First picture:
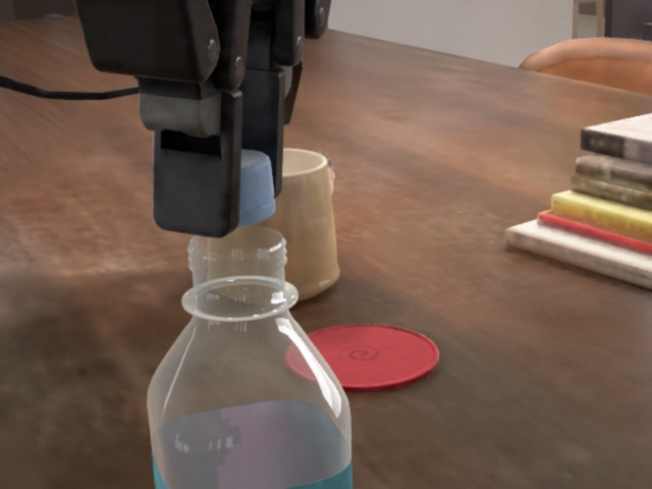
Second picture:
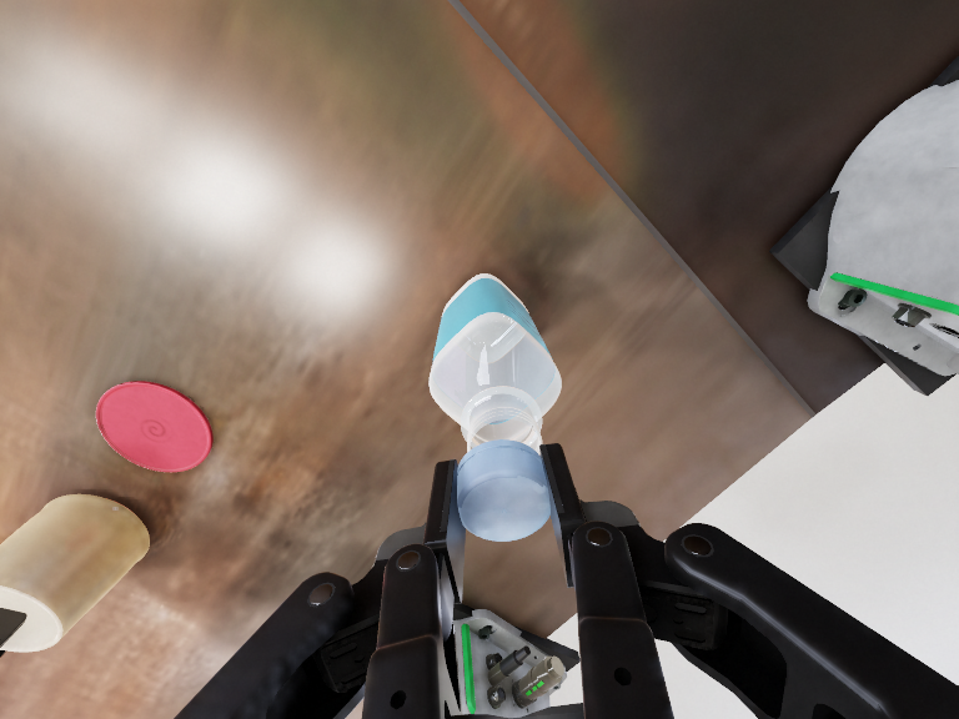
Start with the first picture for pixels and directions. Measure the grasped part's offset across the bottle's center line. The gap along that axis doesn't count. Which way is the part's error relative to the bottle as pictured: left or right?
Left

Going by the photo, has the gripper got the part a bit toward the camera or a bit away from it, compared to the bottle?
A bit away from the camera, 5.1 mm.

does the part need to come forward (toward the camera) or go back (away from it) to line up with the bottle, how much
forward, 5.1 mm

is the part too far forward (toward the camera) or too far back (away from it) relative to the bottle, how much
too far back, 5.1 mm

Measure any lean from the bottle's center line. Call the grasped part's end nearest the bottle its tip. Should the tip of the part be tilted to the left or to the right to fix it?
The tip should be tilted to the left.

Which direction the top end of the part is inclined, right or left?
It is inclined to the left.
